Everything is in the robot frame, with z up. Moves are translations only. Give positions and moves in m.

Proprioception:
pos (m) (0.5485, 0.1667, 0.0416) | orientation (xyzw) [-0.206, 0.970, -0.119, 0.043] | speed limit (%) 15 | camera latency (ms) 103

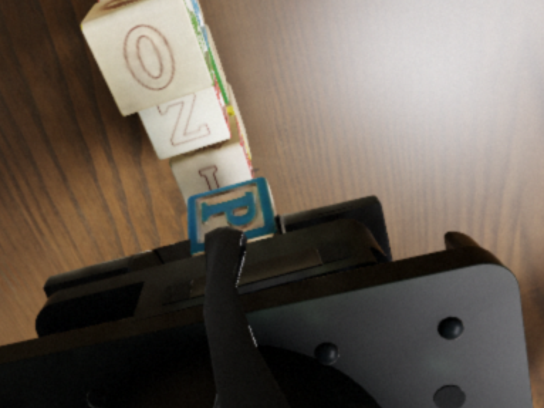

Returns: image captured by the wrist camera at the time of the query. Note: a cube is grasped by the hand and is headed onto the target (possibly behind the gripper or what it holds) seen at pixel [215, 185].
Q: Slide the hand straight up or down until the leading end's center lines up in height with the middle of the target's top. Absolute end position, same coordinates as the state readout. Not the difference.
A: (0.5485, 0.1667, 0.0219)

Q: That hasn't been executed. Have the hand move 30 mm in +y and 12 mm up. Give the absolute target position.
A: (0.5485, 0.1967, 0.0536)
